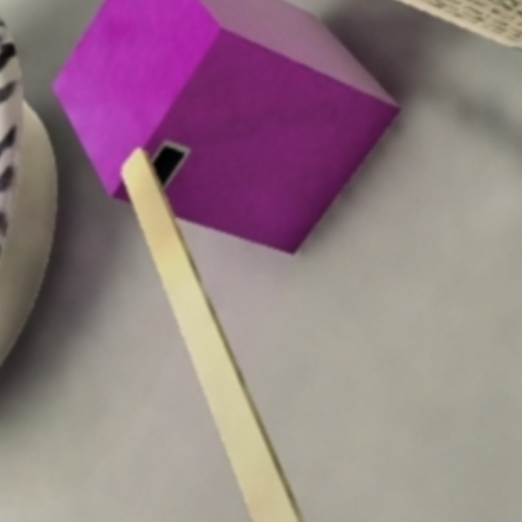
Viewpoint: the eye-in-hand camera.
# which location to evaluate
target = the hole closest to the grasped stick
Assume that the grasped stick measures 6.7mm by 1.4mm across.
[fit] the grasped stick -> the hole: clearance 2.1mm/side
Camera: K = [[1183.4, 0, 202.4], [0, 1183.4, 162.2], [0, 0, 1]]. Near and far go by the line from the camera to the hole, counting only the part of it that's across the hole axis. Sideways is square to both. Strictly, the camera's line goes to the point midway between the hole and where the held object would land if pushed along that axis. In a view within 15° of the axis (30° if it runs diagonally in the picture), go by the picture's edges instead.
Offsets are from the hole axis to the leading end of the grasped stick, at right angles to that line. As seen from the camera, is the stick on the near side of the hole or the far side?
near

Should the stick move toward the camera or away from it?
away

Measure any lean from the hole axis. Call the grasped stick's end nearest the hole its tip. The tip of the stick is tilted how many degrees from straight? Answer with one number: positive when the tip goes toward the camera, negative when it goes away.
-8°

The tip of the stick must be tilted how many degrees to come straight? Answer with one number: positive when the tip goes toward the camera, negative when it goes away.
+8°

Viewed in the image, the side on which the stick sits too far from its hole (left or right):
Left

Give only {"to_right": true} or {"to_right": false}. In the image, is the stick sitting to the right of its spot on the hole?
{"to_right": false}

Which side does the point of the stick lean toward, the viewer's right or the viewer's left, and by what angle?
The viewer's right, 4°

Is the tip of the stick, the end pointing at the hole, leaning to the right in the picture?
Yes
